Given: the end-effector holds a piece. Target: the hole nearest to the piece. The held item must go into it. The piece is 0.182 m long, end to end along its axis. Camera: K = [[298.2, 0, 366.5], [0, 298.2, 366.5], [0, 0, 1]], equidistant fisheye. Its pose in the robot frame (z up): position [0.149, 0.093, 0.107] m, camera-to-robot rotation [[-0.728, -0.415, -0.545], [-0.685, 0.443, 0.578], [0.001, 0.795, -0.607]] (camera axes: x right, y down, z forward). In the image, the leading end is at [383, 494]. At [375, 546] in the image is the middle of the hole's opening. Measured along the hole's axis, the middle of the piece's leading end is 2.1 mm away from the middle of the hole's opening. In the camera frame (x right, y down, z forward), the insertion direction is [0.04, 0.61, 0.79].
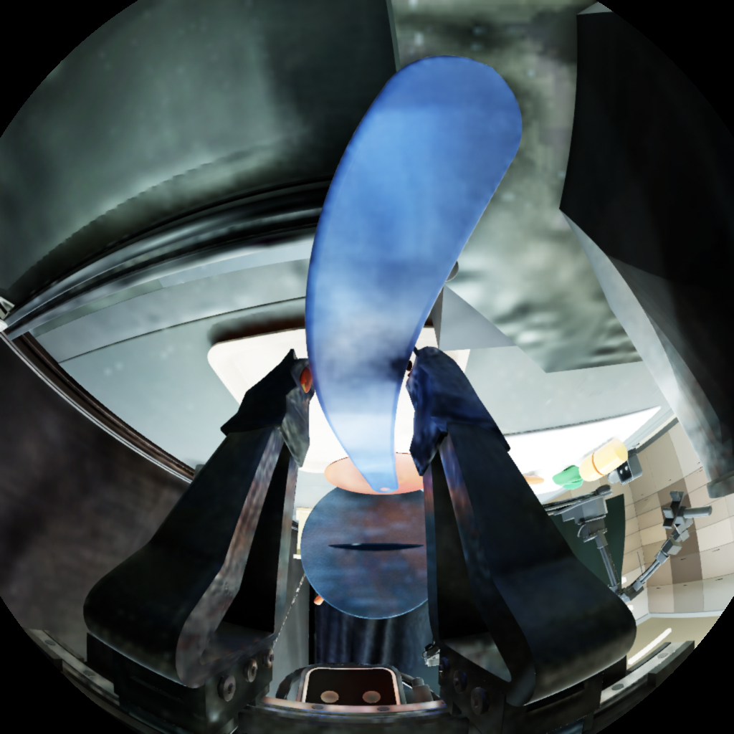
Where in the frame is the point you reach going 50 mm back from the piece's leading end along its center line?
[386, 460]
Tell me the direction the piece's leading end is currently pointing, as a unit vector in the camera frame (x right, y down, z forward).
[0.03, 0.67, 0.75]
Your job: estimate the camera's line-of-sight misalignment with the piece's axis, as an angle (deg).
17°
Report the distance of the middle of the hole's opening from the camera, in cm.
17.7 cm
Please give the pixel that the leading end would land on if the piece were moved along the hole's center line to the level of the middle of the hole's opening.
[383, 494]
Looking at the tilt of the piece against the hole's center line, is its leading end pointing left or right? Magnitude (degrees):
Left, 1°
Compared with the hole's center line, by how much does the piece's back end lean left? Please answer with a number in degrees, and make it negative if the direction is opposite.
-1
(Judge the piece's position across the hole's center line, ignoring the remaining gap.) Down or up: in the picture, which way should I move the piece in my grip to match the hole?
down
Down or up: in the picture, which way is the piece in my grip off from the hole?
up
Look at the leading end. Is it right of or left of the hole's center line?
Right
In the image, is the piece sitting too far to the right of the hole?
Yes
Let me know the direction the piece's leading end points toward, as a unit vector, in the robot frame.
[-0.70, 0.71, 0.08]
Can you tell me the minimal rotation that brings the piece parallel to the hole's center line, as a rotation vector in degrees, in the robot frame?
[-3, -3, 1]
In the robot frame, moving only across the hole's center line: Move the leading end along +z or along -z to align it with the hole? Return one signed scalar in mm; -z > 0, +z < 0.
-31
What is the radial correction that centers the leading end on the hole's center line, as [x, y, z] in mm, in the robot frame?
[3.4, 3.5, 31.4]
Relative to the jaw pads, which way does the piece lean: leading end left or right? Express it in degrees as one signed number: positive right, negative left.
3
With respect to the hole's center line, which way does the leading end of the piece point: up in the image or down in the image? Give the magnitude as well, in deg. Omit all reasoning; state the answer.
Down, 4°
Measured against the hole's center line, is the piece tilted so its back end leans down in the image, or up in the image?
Up
